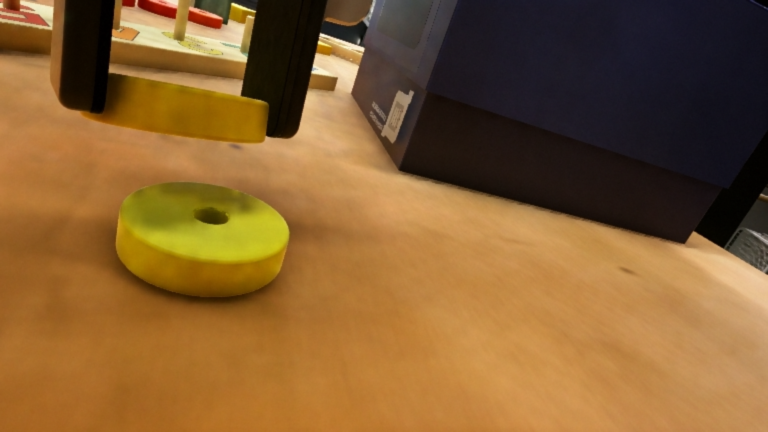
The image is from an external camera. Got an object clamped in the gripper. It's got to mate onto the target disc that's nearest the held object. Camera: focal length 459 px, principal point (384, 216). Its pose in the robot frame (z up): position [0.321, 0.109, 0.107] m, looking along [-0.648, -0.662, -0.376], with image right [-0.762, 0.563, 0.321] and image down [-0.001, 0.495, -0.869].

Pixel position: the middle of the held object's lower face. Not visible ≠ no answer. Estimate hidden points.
(179, 130)

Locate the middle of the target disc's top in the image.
(211, 215)

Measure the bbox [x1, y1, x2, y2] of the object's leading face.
[79, 115, 264, 144]

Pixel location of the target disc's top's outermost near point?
(207, 259)

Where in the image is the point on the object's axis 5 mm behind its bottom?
(181, 107)

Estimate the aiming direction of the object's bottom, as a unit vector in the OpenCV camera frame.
[-0.17, 0.97, 0.18]

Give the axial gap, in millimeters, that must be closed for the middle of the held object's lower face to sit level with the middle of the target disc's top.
15.2 mm

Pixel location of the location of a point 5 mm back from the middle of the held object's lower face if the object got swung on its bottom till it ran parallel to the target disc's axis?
(182, 108)

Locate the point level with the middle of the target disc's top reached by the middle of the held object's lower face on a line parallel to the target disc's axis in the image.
(169, 191)

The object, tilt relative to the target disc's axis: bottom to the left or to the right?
right

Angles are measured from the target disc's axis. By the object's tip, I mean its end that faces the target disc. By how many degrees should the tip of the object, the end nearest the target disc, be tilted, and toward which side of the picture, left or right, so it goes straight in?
4° to the left

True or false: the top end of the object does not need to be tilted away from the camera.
True

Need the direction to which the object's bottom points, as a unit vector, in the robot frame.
[0.01, 0.27, -0.96]

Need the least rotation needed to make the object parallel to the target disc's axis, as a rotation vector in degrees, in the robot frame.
[-15, 1, 0]

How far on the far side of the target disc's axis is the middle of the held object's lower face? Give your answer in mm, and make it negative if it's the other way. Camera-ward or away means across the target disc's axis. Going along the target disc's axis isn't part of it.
+8.2

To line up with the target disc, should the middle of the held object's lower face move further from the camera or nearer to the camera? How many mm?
nearer, 8.2 mm

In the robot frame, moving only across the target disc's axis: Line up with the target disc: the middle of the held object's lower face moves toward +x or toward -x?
-x

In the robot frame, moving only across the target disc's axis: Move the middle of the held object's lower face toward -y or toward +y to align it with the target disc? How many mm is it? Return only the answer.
+y, 11.0 mm
